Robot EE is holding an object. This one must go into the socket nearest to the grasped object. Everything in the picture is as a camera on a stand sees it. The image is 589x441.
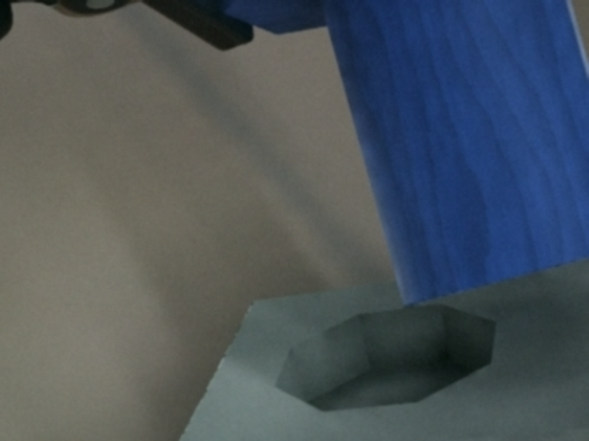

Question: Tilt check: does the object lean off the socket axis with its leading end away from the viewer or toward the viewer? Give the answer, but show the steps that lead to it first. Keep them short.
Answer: If it were straight, the object would be seen about 67° from end-on
It's seen about 90° from end-on
Its back end leans 90 - 67 = 23° away from the viewer, so its leading end points toward the viewer
So: Toward
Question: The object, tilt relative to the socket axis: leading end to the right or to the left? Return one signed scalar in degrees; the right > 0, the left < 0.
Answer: +4
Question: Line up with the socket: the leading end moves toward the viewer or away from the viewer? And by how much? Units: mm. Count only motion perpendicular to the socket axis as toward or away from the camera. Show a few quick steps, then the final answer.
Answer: Leading end at (520, 276), socket at (384, 354)
Gap along the axis ≈ 9.9 mm
Pushed straight in, it lands at (530, 332)
Its miss has a component of 5.8 px toward the viewer
Scale that way ≈ 2.71 px/mm
Offset = 5.8 / 2.71 = 2.1 mm
So: 2.1 mm away
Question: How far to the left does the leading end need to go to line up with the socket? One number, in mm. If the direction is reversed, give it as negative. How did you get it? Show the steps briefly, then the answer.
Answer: Leading end at (520, 276), socket at (384, 354)
Gap along the axis ≈ 9.9 mm
Pushed straight in, it lands at (530, 332)
Its miss has a component of 147.3 px to the right
Scale that way ≈ 6.44 px/mm
Offset = 147.3 / 6.44 = 22.9 mm
So: +22.9
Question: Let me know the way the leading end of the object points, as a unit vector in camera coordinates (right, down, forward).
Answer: [0.26, 0.97, -0.03]
